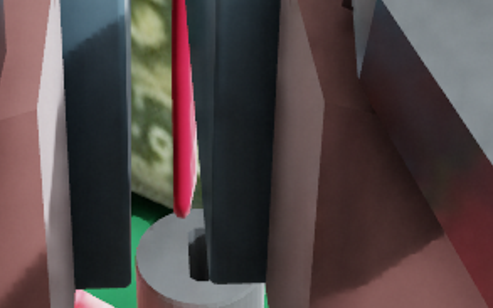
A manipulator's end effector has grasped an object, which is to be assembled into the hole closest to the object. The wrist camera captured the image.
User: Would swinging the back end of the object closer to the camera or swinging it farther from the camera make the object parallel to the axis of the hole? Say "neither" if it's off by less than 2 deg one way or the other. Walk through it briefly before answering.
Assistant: If it were straight, the object would be seen about 46° from end-on
It's seen about 53° from end-on
Its back end leans 53 - 46 = 7° farther from the camera, so its leading end points closer to the camera
So: Closer
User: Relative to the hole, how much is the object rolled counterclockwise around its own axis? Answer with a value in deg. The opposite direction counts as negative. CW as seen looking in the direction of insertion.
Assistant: -12
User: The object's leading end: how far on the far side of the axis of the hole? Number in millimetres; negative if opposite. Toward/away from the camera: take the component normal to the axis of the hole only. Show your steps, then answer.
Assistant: Leading end at (185, 203), hole at (200, 254)
Gap along the axis ≈ 3.3 mm
Pushed straight in, it lands at (185, 224)
Its miss has a component of 29.5 px farther from the camera
Scale that way ≈ 6.42 px/mm
Offset = 29.5 / 6.42 = 4.6 mm
So: 4.6
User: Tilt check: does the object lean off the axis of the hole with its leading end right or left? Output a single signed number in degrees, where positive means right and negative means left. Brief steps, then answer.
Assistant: Leading end at (185, 203)
20 mm back along its center line: (185, 50)
If it were straight, that would be at (183, 61)
The difference has a component of 2.2 px right
At about 9.49 px/mm, that's 2.2 / 9.49 = 0.2 mm
Its back end leans asin(0.2 / 20) = 1° that way, so its leading end points left
So: -1
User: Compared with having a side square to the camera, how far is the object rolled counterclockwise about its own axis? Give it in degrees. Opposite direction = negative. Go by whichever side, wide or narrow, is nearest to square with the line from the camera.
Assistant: -10
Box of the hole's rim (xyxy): [187, 227, 214, 281]
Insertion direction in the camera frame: [0.01, 0.85, 0.53]
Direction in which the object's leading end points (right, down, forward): [0.00, 0.90, 0.44]
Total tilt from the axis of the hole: 6 deg
